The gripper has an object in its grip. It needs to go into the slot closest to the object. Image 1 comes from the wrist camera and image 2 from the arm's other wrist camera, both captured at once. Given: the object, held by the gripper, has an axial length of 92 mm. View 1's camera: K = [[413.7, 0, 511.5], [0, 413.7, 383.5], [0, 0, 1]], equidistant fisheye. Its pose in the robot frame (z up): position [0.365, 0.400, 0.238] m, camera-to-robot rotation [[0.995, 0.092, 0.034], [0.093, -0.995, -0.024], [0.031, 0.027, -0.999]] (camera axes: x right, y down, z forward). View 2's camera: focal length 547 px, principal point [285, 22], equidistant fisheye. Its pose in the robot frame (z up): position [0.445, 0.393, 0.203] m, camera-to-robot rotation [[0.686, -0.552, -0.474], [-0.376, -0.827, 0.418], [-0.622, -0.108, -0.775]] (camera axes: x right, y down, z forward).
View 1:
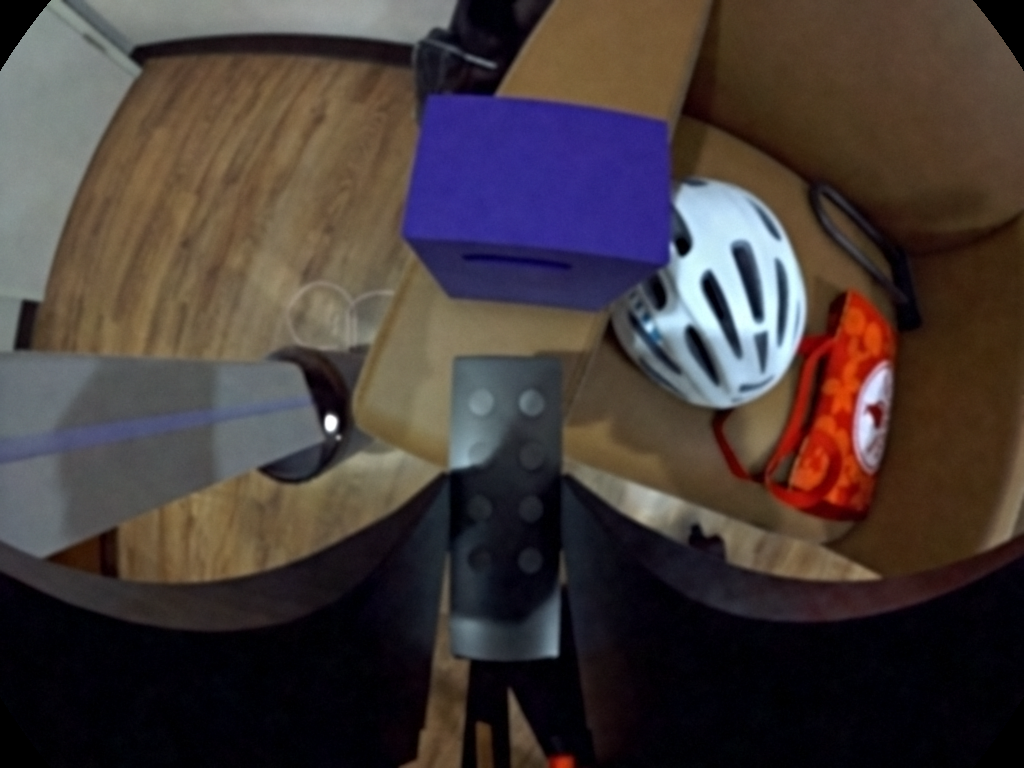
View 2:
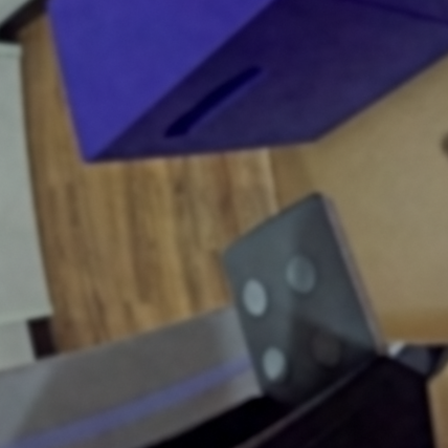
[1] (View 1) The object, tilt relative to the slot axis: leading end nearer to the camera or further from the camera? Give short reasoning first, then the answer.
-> If it were straight, the object would be seen about 88° from end-on
It's seen about 76° from end-on
Its tail end leans 88 - 76 = 12° nearer to the camera, so its leading end points further from the camera
=> further
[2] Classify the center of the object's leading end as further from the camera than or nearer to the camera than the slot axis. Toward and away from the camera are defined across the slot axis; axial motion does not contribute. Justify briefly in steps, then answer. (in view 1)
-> View 1: leading end at [507, 358], slot at [516, 261]
View 2: leading end at [270, 224], slot at [210, 105]
Let g be the gap along the axis, d the offset away from view 1's camera, and s the offset to the right in view 1
s ≈ -0.1 mm
In view 1 it looks 28.7 mm out along the axis: 0.96 g + 0.27 d = 28.7
In view 2 it looks 2.8 mm across the axis (right is positive): 0.69 d + 0.72 s = 2.8
Solving: g = 28.7 mm, d = 4.2 mm
=> further
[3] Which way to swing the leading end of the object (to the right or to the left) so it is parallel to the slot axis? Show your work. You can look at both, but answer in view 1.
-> Leading end at [507, 358]
50 mm back along its center line: [505, 528]
If it were straight, that would be at [492, 519]
The difference has a component of 12.8 px to the right
At about 3.34 px/mm, that's 12.8 / 3.34 = 3.8 mm
Its tail end leans asin(3.8 / 50) = 4° that way, so its leading end points to the left
=> right
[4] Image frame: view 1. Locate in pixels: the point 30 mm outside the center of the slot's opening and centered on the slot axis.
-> [507, 362]
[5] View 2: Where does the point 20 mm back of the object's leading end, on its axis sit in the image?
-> [299, 313]
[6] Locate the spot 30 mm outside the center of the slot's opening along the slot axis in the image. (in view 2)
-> [260, 234]
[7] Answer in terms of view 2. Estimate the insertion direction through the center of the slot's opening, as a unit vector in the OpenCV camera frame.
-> [-0.38, -0.83, 0.42]
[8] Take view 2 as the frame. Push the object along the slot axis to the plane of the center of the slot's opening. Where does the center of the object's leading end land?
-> [223, 105]
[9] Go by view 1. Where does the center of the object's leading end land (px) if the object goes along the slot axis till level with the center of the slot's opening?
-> [516, 265]
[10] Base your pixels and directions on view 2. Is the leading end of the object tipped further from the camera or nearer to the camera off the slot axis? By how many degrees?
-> 12° further
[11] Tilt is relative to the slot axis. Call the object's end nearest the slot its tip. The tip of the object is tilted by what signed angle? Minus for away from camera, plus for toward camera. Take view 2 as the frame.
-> -12°
